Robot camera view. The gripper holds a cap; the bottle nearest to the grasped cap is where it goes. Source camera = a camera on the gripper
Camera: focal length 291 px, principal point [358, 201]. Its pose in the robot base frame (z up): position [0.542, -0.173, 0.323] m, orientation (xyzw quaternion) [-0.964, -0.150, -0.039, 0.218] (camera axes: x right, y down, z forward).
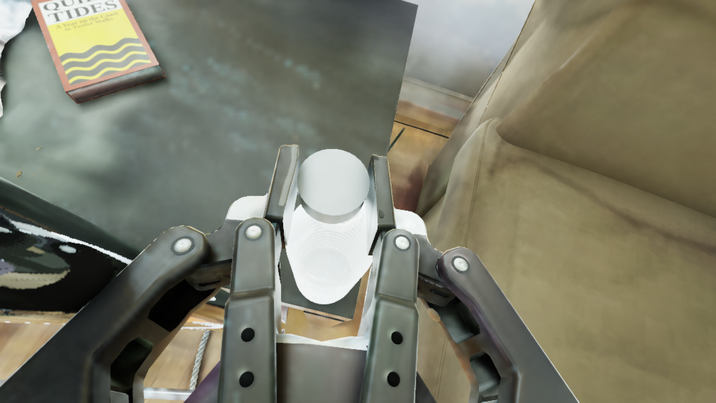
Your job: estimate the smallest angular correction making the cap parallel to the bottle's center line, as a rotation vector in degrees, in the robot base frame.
[-3, -1, 0]
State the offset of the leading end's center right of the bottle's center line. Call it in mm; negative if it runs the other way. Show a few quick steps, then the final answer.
Leading end at [332, 191], bottle at [340, 202]
Gap along the axis ≈ 9.4 mm
Pushed straight on, it lands at [331, 200]
Its miss has a component of 9.4 px left
Scale that way ≈ 2.12 px/mm
Offset = 9.4 / 2.12 = 4.4 mm
Final answer: -4.4
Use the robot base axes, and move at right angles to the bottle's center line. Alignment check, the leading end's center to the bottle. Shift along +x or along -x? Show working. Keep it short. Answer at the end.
Move right ≈ 4.4 mm, along [0.99, 0.15, 0.00]
Move farther from the camera ≈ -0.1 mm, along [-0.15, 0.99, 0.00]
x: 4.4 × 0.99 + -0.1 × -0.15 = 4.4 mm
Final answer: +x
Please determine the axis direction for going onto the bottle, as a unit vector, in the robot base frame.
[0.00, 0.00, -1.00]
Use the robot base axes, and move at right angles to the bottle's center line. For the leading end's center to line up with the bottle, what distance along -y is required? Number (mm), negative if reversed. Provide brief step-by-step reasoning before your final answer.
Move right ≈ 4.4 mm, along [0.99, 0.15, 0.00]
Move farther from the camera ≈ -0.1 mm, along [-0.15, 0.99, 0.00]
y: 4.4 × 0.15 + -0.1 × 0.99 = 0.6 mm
Final answer: -0.6
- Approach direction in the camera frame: [-0.14, 0.41, 0.90]
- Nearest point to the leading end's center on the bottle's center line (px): [342, 193]
